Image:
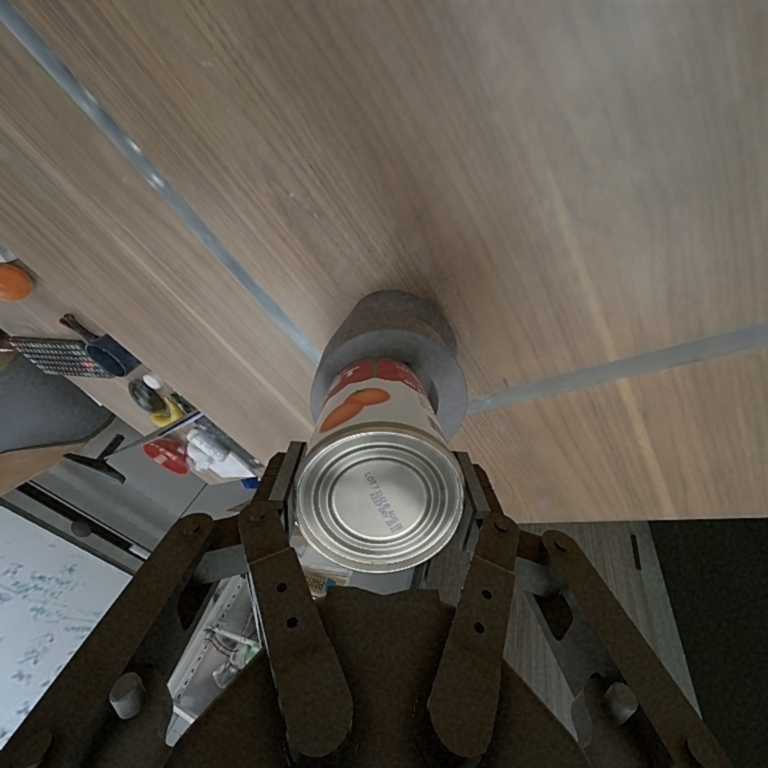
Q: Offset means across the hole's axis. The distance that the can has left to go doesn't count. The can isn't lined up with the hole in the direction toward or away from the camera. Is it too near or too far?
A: Too near
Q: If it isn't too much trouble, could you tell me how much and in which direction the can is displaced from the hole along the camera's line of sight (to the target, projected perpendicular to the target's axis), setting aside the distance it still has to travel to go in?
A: 5.2 mm toward the camera
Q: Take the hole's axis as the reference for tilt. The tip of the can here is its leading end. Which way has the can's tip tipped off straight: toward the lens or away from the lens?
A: Away from the lens, by 7°.
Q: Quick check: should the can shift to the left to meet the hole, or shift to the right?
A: It should shift to the right.
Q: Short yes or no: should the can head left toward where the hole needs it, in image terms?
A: No
